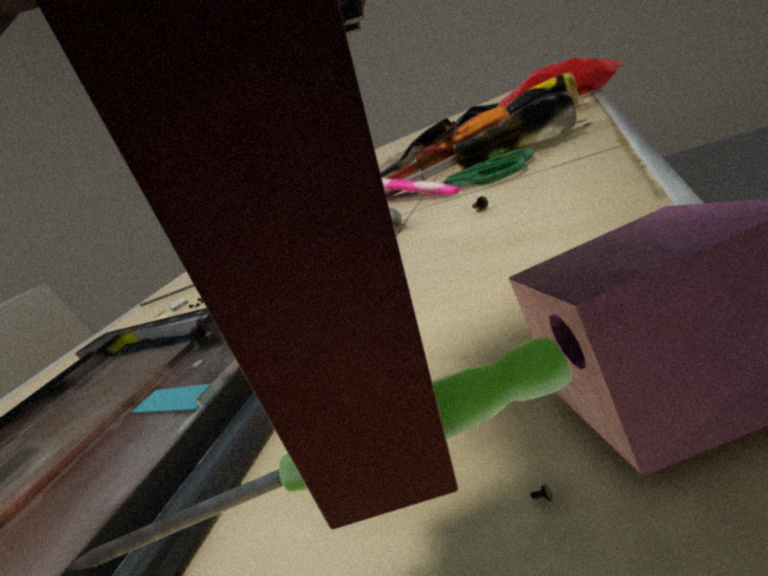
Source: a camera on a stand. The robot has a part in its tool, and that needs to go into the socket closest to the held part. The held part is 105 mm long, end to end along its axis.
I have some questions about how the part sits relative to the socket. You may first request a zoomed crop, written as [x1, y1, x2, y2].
[320, 150, 670, 500]
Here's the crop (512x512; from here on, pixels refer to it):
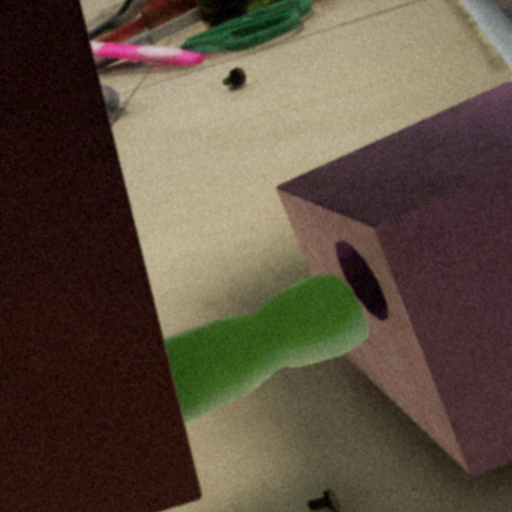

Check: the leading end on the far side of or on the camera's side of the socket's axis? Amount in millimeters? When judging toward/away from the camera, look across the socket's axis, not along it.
camera's side, 10.6 mm

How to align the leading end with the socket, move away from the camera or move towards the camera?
away

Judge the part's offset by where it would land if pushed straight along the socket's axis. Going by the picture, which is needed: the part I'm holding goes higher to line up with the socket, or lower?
higher

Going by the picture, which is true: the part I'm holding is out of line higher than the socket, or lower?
lower

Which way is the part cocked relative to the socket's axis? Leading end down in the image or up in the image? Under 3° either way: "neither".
neither
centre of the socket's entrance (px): [360, 279]
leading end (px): [350, 304]
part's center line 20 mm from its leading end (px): [203, 367]
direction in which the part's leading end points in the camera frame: [0.91, -0.41, -0.06]
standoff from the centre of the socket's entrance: 5.8 mm
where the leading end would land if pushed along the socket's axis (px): [393, 285]
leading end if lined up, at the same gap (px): [323, 295]
